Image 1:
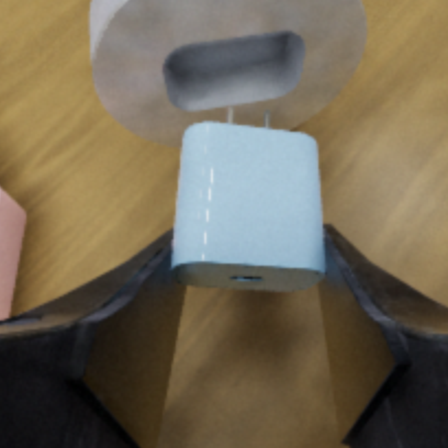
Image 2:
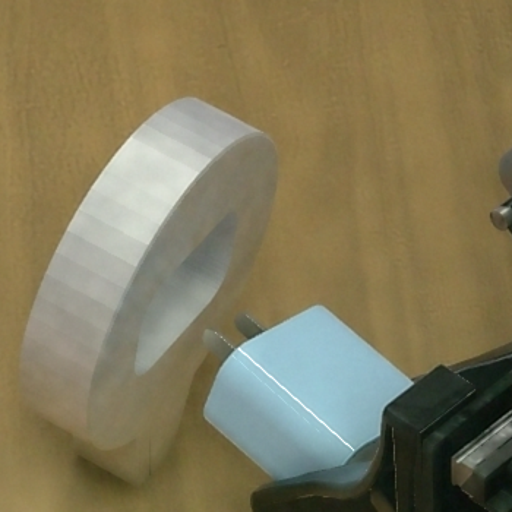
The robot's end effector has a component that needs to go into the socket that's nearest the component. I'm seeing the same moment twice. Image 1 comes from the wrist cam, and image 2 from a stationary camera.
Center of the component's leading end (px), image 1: (248, 109)
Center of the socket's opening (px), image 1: (235, 74)
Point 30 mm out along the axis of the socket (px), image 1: (255, 145)
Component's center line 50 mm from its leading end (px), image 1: (247, 249)
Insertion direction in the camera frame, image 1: [-0.22, -0.84, 0.50]
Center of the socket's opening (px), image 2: (186, 293)
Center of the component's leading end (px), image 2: (221, 324)
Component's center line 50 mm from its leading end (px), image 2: (357, 442)
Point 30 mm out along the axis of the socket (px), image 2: (284, 345)
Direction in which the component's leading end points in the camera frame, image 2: [-0.71, -0.59, 0.40]
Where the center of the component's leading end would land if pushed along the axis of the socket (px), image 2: (188, 306)
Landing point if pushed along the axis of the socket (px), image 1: (242, 87)

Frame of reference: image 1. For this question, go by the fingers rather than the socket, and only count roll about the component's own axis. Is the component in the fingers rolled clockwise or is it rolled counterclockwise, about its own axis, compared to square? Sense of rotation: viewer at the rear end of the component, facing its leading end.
Clockwise

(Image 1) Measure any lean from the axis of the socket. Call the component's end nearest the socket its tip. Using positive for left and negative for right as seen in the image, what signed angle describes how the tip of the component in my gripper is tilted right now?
-13°

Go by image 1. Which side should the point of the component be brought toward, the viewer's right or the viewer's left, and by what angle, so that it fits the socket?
The viewer's left, 13°

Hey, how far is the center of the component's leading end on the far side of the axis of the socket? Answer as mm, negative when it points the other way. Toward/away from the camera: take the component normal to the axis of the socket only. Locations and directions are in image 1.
8

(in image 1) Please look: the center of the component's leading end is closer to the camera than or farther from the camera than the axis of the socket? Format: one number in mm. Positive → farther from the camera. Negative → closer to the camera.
8

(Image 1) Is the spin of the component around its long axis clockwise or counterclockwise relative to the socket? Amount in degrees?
Clockwise, 10°

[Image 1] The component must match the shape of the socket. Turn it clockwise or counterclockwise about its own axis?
Counterclockwise

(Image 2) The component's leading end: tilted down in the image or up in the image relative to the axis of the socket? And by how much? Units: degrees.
Up, 12°

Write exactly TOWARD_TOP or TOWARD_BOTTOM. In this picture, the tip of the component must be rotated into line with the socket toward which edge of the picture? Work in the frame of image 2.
TOWARD_BOTTOM
